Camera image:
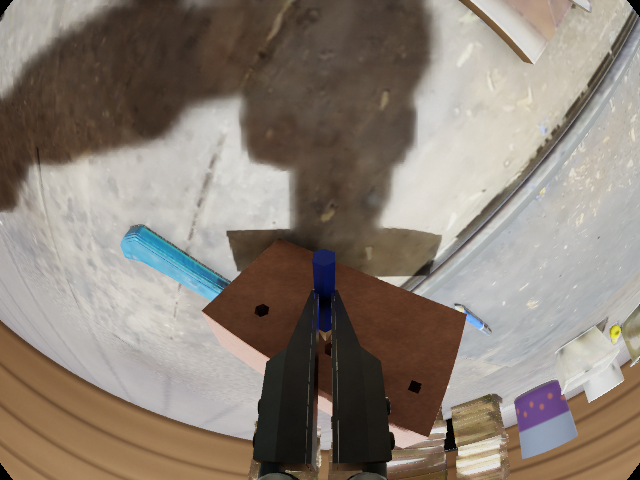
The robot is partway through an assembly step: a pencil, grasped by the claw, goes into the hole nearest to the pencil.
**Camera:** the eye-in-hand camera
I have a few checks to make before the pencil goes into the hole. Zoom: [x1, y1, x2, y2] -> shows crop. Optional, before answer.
[290, 310, 390, 410]
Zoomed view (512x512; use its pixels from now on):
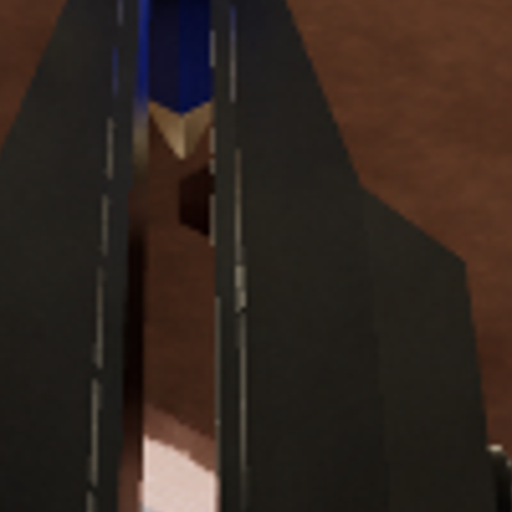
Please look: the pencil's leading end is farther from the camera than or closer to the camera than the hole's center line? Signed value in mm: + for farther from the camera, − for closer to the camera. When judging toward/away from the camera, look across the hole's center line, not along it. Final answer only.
-2.2
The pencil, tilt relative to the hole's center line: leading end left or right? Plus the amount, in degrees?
Right, 2°
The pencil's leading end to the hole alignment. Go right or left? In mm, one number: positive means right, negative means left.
+3.4
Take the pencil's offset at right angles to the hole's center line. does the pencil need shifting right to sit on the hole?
yes
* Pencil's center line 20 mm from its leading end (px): (180, 29)
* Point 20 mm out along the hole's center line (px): (226, 99)
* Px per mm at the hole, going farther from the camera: 9.0
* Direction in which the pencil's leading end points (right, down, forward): [0.03, 0.77, 0.64]
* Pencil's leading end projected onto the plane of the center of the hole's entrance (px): (181, 218)
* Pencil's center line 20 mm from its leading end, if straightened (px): (187, 32)
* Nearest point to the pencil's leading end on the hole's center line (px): (223, 133)
